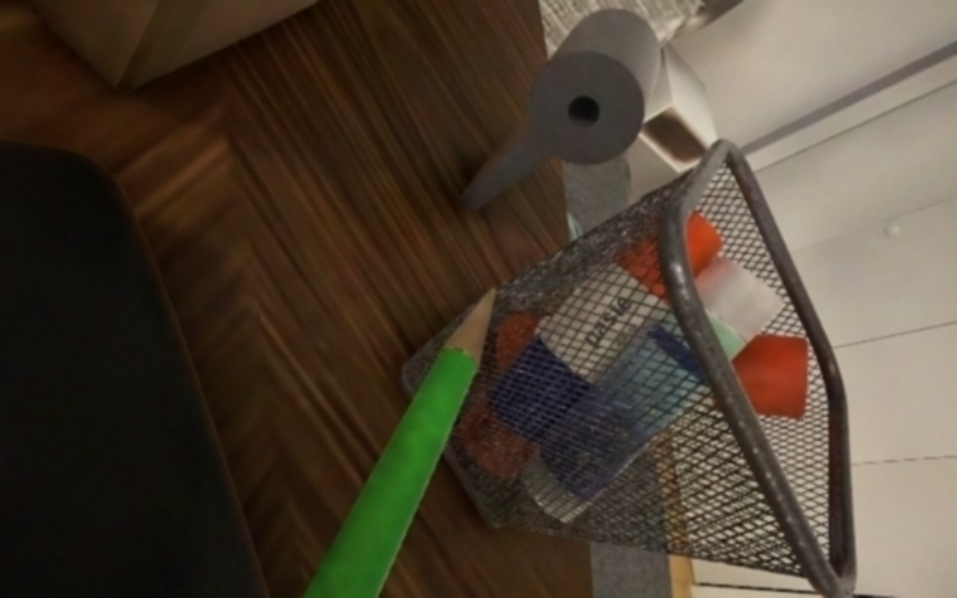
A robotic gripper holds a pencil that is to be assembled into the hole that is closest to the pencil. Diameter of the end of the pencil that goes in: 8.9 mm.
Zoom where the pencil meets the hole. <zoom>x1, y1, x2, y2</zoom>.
<zoom>360, 30, 750, 420</zoom>
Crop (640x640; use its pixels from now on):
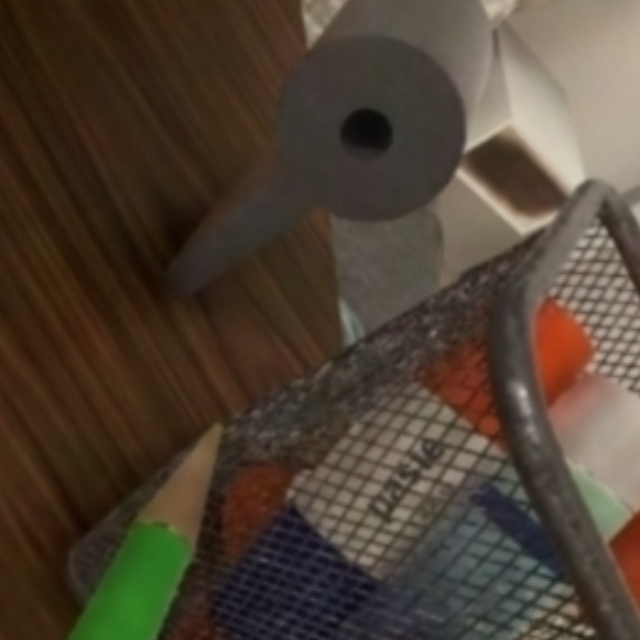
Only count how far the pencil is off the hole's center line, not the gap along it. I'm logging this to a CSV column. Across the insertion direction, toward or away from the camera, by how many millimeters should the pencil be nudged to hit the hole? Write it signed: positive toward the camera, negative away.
5
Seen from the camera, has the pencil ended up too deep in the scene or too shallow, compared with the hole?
Too deep
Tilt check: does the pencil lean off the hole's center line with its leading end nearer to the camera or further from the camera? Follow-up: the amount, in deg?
Further, 4°
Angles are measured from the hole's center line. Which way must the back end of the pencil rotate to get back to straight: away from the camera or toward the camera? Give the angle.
Away from the camera, 4°
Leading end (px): x=218, y=426
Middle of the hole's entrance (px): x=366, y=135
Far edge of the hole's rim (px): x=354, y=157
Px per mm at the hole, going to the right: 4.6
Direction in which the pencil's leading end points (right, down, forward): [0.32, -0.61, 0.73]
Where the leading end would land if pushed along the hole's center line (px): x=358, y=155
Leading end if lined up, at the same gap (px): x=226, y=403
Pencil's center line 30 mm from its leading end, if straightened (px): x=137, y=583
